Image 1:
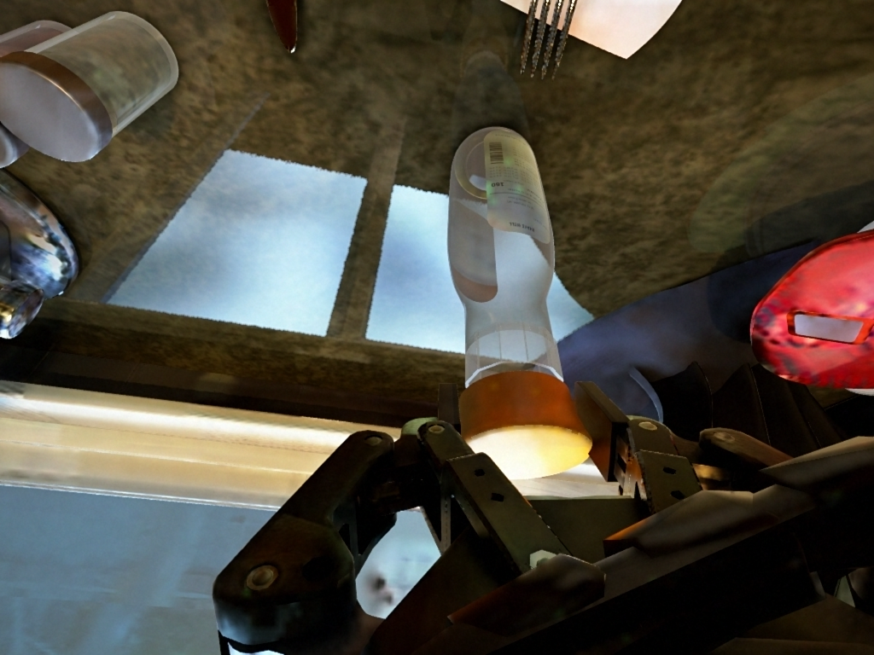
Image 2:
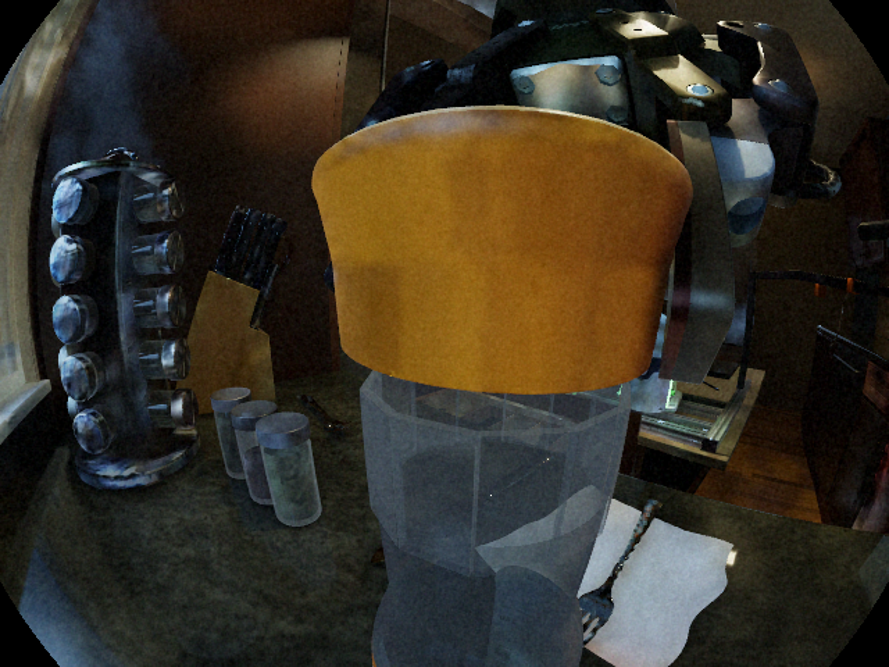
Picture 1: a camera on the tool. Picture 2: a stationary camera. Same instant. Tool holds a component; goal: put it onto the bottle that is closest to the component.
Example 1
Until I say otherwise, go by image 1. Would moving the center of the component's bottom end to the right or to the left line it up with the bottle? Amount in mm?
right, 0.3 mm

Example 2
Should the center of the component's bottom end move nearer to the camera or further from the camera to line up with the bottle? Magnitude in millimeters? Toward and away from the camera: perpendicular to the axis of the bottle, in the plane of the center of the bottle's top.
0.0 mm

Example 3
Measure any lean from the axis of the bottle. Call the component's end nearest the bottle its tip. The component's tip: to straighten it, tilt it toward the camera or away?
Away, by 1.7°.

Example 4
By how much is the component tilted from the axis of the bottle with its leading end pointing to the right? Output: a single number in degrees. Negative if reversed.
-2.2
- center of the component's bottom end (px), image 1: [513, 400]
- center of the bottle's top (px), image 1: [513, 388]
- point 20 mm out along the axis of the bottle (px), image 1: [517, 432]
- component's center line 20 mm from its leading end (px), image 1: [519, 446]
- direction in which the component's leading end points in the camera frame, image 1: [0.00, -0.78, 0.63]
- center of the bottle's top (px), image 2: [497, 378]
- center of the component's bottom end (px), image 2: [496, 342]
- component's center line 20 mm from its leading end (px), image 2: [501, 206]
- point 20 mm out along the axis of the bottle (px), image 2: [500, 244]
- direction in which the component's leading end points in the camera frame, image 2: [-0.02, 0.98, 0.20]
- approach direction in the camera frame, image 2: [0.00, 0.99, 0.16]
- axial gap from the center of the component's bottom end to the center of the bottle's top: 5.6 mm
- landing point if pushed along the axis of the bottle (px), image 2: [495, 378]
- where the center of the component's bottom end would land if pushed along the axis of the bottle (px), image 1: [512, 388]

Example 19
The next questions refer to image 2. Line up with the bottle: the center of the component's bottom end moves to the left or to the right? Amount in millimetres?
right, 0.3 mm
